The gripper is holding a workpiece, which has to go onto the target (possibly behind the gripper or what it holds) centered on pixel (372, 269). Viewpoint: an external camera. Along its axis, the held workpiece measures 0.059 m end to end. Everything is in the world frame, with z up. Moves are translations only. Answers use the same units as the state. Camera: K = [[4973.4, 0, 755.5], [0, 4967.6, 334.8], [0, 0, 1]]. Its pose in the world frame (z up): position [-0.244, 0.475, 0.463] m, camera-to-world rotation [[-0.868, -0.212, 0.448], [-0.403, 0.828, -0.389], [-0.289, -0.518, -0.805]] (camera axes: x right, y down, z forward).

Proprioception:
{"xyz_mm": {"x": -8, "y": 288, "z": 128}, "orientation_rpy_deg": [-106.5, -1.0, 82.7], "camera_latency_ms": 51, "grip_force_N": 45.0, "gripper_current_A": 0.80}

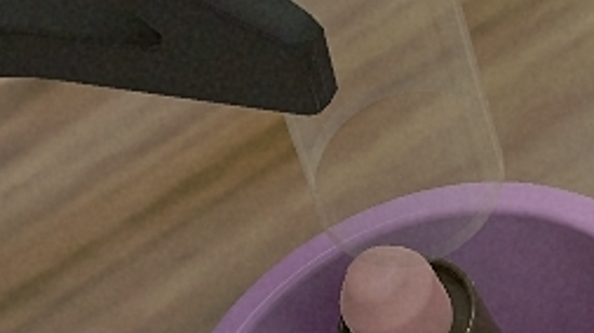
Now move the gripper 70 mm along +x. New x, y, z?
{"x": 62, "y": 288, "z": 128}

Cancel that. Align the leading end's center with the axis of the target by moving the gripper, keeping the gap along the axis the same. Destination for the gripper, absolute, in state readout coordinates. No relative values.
{"x": -5, "y": 296, "z": 128}
